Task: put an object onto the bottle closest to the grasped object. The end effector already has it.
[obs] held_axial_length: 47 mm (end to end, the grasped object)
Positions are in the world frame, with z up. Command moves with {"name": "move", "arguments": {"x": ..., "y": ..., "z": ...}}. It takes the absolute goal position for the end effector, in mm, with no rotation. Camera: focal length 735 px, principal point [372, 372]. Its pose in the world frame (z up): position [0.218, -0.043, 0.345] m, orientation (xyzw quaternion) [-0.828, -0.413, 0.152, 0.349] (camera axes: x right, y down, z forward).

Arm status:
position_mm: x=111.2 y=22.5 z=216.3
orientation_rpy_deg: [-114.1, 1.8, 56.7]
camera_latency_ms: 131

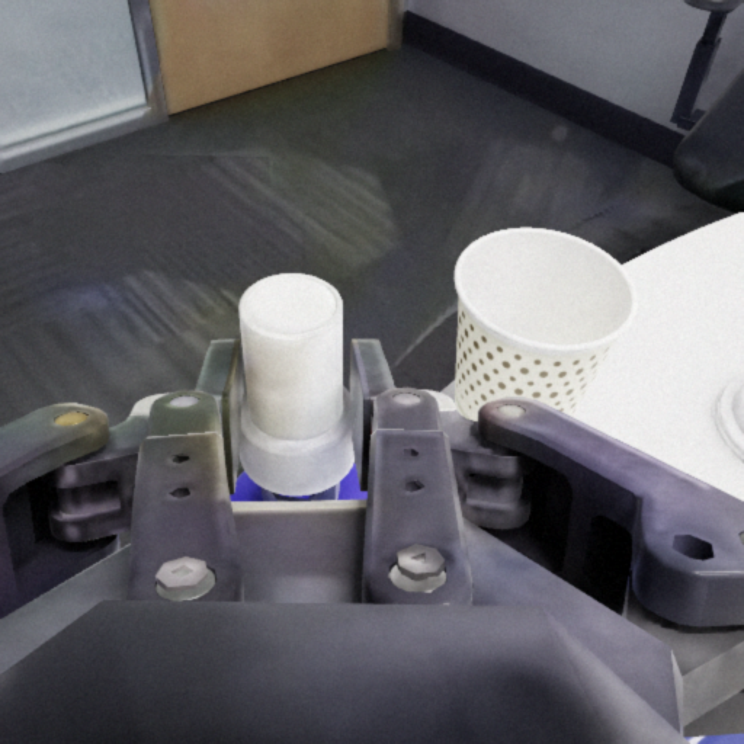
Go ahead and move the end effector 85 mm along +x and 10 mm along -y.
{"name": "move", "arguments": {"x": 196.2, "y": 12.5, "z": 216.3}}
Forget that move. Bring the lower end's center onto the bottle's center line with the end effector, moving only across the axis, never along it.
{"name": "move", "arguments": {"x": 99.5, "y": 30.0, "z": 216.3}}
